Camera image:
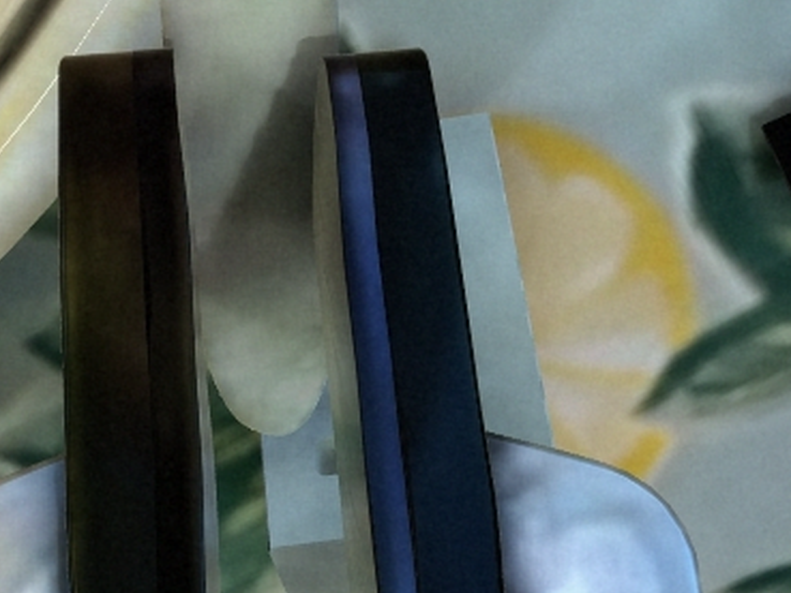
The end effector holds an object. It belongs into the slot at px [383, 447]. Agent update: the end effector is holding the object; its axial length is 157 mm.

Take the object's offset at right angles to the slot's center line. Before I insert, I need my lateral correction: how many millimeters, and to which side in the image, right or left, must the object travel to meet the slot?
9.8 mm, right
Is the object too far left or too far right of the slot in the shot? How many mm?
Left, 9.8 mm
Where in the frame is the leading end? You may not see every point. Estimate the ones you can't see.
(281, 430)
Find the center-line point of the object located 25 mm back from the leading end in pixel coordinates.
(267, 296)
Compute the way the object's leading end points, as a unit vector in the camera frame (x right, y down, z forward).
[0.01, 0.45, 0.89]
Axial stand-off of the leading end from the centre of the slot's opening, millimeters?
6.5 mm
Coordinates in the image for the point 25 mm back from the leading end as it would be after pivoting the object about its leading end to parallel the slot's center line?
(239, 299)
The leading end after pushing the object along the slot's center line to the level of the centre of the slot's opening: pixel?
(290, 457)
